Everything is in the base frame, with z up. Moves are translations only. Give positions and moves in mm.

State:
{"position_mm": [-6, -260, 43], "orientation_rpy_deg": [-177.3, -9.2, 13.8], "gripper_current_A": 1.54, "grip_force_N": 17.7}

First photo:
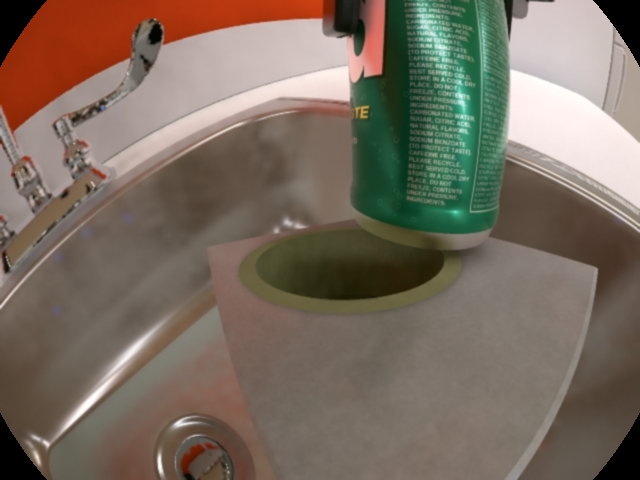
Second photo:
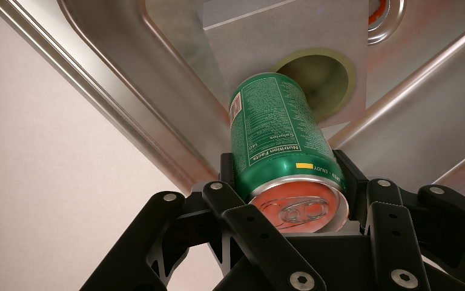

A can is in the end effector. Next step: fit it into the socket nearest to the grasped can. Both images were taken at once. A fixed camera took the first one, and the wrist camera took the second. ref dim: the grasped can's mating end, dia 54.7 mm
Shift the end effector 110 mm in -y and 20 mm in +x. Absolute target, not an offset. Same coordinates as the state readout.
[14, -370, 43]
